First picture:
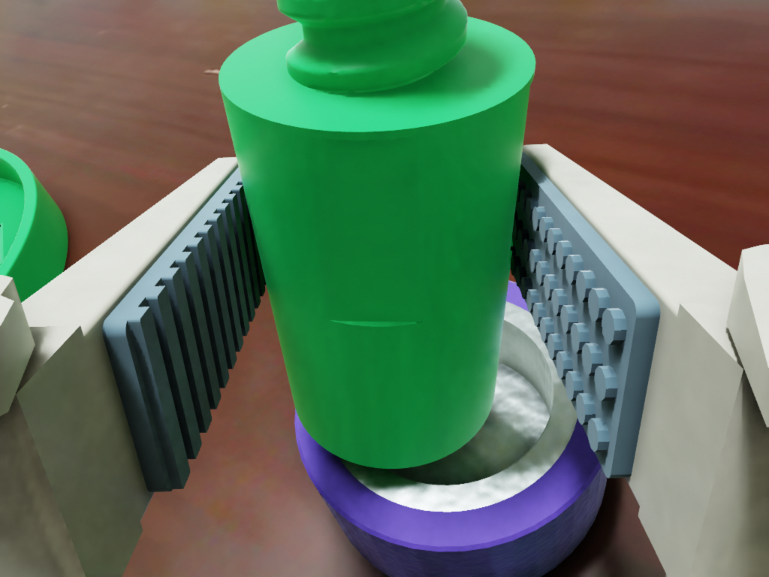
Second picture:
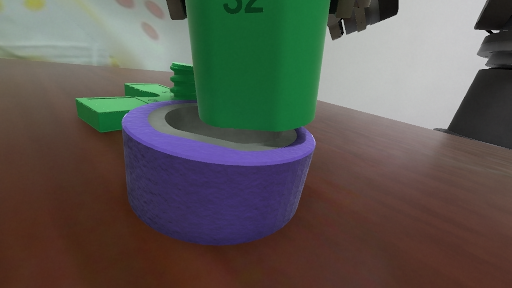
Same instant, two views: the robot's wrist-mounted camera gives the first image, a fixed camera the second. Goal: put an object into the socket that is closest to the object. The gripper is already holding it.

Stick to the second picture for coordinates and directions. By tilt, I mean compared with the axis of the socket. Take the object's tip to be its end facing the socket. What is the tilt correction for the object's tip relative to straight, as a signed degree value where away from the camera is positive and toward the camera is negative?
-3°

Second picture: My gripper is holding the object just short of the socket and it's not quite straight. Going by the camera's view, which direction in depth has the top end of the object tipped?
Toward the camera

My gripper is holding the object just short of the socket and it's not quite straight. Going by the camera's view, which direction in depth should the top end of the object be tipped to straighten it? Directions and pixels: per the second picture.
Away from the camera

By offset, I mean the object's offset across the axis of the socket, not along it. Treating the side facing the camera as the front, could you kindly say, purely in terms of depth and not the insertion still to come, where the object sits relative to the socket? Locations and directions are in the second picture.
In front of it

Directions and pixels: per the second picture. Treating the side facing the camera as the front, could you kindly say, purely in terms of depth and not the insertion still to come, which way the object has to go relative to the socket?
Toward the back

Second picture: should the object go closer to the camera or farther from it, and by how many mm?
farther from the camera, 1.1 mm

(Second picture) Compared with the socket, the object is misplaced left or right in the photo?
Right

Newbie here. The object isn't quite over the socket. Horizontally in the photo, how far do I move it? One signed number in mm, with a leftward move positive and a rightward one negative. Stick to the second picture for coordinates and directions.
+10.6 mm

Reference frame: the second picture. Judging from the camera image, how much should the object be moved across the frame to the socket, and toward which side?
10.6 mm toward the left

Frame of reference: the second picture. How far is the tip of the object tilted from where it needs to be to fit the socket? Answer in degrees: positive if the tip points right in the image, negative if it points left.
+9°

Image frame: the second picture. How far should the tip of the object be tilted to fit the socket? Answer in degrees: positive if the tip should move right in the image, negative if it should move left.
-9°
